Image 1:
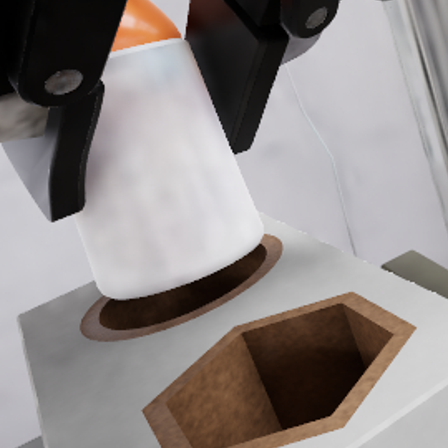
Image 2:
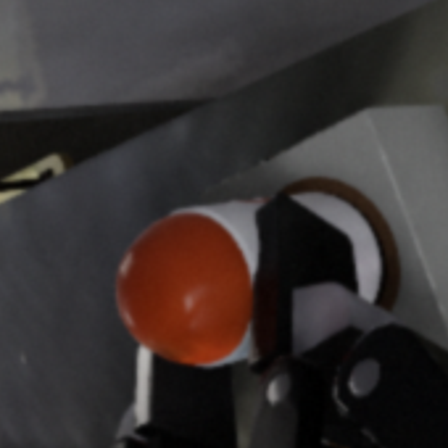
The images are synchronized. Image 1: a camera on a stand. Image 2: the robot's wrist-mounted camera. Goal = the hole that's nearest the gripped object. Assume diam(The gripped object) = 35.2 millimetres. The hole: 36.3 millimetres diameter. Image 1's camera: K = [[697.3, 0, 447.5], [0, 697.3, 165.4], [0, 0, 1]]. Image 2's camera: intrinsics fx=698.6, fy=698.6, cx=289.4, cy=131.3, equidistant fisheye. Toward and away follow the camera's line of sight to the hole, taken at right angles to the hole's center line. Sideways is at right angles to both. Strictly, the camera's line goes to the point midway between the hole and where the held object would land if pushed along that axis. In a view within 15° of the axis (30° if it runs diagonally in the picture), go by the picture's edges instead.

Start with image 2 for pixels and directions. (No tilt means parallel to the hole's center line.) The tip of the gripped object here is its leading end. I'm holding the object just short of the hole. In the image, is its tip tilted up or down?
Down

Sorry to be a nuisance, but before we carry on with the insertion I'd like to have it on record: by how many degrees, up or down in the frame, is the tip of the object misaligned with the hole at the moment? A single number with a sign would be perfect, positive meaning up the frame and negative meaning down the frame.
-4.7°

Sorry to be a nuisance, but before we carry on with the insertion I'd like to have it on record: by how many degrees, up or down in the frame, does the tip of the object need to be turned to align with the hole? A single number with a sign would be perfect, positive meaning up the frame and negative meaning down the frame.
+4.7°

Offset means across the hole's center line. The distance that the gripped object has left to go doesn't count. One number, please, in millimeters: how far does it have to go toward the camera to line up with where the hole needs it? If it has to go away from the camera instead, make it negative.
-1.8 mm

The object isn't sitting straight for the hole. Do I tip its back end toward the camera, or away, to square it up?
Away

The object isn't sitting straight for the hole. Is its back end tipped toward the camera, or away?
Toward
